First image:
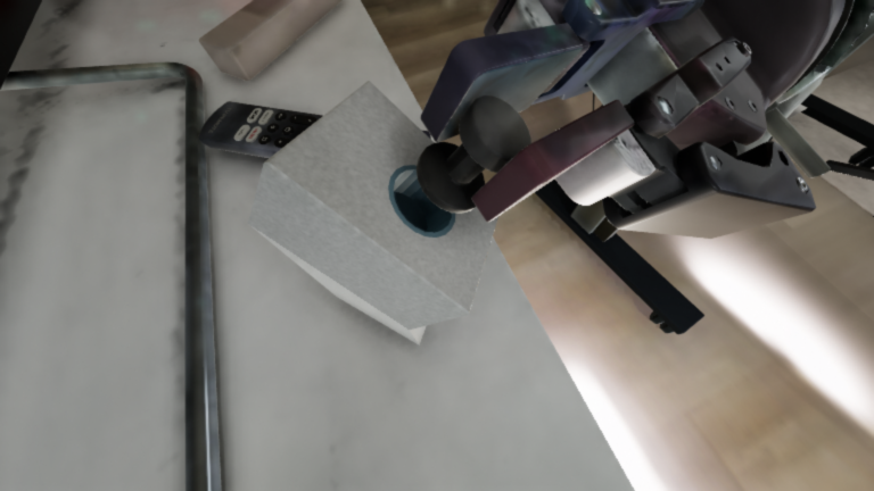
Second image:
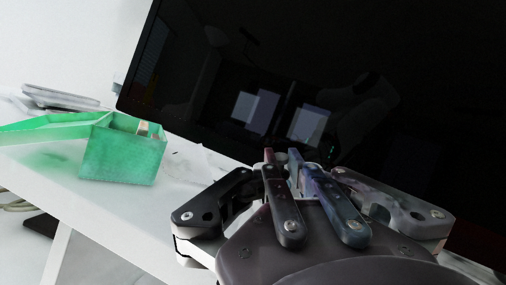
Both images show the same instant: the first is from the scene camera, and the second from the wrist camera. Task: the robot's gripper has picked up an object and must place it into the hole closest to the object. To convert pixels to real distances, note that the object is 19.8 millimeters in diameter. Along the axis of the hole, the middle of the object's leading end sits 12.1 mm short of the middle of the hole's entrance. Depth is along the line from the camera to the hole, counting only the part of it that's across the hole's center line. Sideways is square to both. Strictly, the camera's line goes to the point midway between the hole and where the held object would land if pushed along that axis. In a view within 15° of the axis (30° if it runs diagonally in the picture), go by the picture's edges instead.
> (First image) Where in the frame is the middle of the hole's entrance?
[424, 200]
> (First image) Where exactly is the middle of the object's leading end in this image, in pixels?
[449, 180]
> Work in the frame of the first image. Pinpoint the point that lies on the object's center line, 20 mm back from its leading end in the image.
[497, 132]
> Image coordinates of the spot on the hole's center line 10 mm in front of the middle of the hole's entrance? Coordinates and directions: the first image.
[444, 183]
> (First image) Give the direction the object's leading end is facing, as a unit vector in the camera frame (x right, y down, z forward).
[-0.47, 0.31, 0.82]
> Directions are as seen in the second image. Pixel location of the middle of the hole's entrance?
[279, 184]
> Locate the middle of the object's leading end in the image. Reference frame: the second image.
[279, 175]
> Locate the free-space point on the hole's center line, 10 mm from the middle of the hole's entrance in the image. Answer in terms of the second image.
[279, 177]
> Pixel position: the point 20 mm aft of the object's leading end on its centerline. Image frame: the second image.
[280, 158]
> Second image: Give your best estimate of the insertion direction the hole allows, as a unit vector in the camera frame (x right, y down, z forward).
[0.05, 0.82, 0.57]
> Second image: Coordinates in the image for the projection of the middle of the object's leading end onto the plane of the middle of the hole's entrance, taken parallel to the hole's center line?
[279, 184]
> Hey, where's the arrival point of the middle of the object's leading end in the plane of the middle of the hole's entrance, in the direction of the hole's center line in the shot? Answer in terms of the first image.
[423, 201]
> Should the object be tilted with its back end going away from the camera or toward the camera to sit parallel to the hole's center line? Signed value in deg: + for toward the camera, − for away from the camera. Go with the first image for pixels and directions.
-8
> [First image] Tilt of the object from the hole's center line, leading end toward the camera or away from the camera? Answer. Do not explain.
Away
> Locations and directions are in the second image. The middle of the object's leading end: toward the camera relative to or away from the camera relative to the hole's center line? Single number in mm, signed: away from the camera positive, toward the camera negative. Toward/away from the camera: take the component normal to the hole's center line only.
0.4
